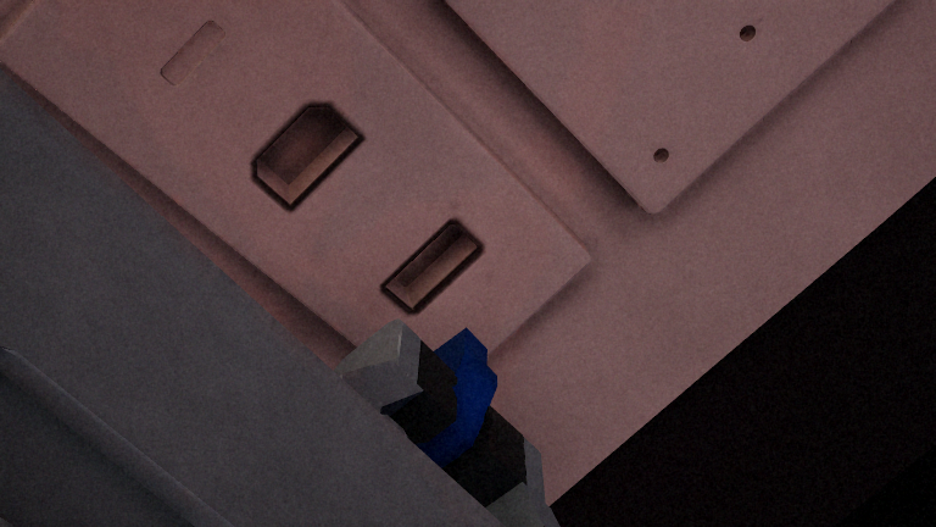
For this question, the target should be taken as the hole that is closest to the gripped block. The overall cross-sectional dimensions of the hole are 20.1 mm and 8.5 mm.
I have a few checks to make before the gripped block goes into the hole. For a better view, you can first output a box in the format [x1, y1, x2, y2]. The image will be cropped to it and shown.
[250, 120, 610, 480]
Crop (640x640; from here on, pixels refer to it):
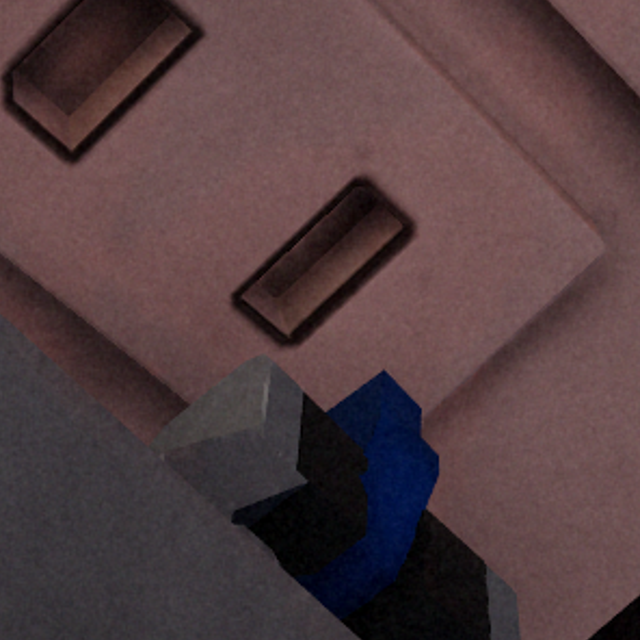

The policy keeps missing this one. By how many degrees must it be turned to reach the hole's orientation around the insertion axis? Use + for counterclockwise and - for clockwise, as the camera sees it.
1.6°

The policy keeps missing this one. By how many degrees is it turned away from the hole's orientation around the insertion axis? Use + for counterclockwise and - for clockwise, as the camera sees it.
-1.6°

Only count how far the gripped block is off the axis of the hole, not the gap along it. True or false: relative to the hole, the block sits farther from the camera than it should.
True

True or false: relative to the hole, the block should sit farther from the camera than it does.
False
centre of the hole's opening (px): (323, 263)
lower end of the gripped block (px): (341, 433)
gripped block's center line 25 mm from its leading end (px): (327, 575)
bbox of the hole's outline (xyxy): [238, 184, 407, 341]
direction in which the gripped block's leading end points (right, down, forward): [0.03, -0.46, 0.88]

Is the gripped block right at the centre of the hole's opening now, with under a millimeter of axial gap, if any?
no
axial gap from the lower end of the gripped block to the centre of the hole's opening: 27.4 mm
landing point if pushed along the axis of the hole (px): (304, 316)
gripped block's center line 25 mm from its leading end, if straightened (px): (383, 566)
